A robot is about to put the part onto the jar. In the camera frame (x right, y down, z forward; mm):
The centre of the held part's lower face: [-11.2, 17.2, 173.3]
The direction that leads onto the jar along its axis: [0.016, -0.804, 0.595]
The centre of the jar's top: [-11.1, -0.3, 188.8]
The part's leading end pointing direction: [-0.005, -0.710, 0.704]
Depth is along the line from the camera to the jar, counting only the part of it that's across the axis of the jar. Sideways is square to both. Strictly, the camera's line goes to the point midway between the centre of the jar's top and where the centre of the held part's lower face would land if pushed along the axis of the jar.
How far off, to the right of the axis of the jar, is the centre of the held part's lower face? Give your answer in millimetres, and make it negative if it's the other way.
0

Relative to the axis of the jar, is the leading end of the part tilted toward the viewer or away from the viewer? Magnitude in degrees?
8° away

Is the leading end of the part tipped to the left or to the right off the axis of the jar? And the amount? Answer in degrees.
1° left

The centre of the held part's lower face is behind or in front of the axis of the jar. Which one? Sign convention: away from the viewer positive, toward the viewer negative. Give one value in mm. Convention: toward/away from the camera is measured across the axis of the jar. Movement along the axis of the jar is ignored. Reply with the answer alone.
-2
